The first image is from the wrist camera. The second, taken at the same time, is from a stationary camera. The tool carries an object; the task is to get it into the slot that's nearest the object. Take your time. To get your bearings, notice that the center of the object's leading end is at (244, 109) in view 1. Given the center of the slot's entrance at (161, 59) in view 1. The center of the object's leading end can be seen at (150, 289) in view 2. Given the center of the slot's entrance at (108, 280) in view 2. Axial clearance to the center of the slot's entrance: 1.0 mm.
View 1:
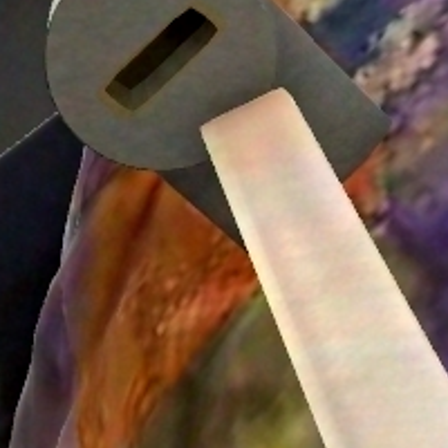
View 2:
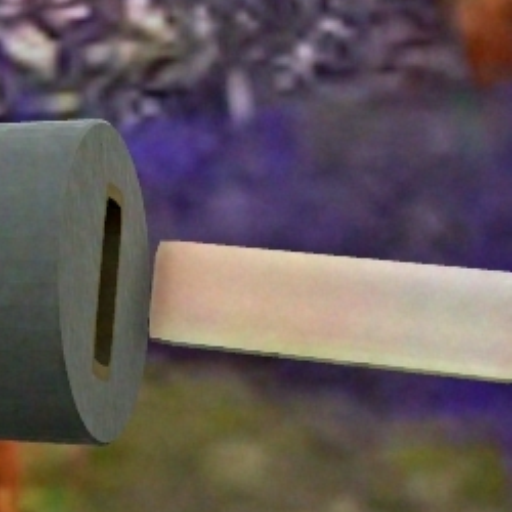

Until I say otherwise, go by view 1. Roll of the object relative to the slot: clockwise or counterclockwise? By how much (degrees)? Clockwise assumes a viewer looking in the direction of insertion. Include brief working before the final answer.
Across its leading end, its midline runs from (201, 128) to (286, 89)
Matched to the slot, that would run from (210, 140) to (278, 77)
So it's rolled about 20° clockwise
Final answer: Clockwise, 20°
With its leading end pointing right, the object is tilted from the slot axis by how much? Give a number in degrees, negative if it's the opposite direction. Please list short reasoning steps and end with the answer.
Leading end at (244, 109)
50 mm back along its center line: (289, 205)
If it were straight, that would be at (266, 166)
The difference has a component of 22.8 px right
At about 5.24 px/mm, that's 22.8 / 5.24 = 4.4 mm
Its back end leans asin(4.4 / 50) = 5° that way, so its leading end points left
Final answer: -5
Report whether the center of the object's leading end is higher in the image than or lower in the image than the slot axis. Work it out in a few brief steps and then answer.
Leading end at (244, 109), slot at (161, 59)
Gap along the axis ≈ 1.0 mm
Pushed straight in, it lands at (243, 108)
Its miss has a component of 50.8 px down in the image
Scale that way ≈ 4.48 px/mm
Offset = 50.8 / 4.48 = 11.3 mm
Final answer: Lower
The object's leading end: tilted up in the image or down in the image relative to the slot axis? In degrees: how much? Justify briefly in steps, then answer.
Leading end at (244, 109)
50 mm back along its center line: (289, 205)
If it were straight, that would be at (266, 166)
The difference has a component of 40.6 px down in the image
At about 5.08 px/mm, that's 40.6 / 5.08 = 8.0 mm
Its back end leans asin(8.0 / 50) = 9° that way, so its leading end points up in the image
Final answer: Up, 9°
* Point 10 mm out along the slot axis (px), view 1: (163, 68)
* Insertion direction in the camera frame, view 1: [-0.16, -0.21, 0.97]
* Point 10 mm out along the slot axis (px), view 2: (172, 281)
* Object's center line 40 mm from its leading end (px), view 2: (403, 315)
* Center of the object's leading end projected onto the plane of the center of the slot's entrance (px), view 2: (144, 289)
